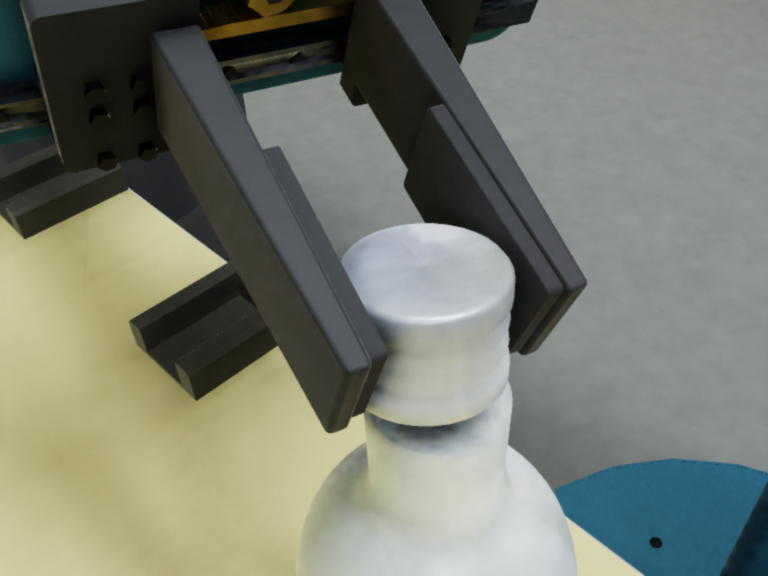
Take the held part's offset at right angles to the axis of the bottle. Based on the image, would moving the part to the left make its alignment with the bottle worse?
Yes

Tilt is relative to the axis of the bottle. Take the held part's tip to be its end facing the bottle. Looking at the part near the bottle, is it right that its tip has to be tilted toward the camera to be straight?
No

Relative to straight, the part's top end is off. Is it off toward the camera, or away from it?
away

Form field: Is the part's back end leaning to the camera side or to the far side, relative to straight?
The back end leans 8° to the far side.
